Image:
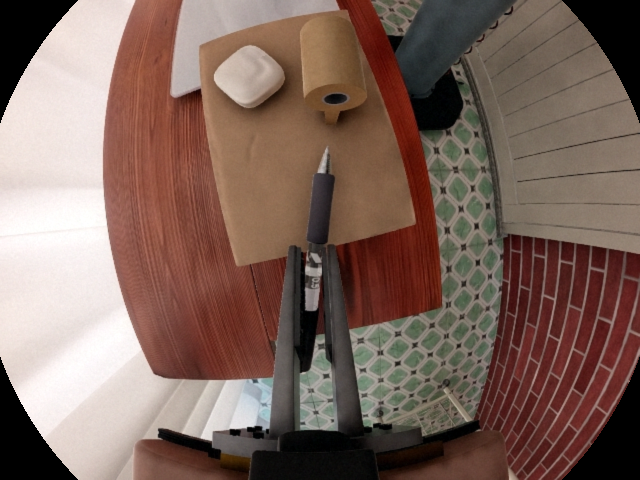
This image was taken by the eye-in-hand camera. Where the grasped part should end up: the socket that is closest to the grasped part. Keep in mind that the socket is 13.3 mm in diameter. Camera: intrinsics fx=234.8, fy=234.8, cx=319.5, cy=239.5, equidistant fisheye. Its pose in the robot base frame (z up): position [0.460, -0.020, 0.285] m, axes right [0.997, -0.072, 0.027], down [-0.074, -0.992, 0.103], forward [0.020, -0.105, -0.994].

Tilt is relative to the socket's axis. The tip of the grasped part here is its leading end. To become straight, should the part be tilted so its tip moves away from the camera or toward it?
It should be tilted so its tip moves away from the camera.

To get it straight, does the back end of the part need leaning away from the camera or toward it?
Toward the camera

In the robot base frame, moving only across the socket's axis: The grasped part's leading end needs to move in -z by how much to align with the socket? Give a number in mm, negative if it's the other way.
0.8

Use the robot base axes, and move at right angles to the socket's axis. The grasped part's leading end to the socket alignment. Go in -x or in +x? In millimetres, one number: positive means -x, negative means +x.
-7.0

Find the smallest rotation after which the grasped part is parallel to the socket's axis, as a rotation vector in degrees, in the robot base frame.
[-5, 0, 10]

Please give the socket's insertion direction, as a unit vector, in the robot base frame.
[0.00, 1.00, 0.00]

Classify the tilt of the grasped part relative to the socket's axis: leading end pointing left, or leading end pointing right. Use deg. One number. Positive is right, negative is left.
11

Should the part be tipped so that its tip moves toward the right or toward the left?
Its tip should move toward the left.
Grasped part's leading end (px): (327, 145)
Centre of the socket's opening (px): (335, 99)
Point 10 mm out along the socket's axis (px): (337, 114)
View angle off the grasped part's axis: 77°
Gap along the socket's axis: 29.2 mm
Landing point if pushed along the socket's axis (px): (323, 98)
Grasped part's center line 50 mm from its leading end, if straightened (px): (334, 237)
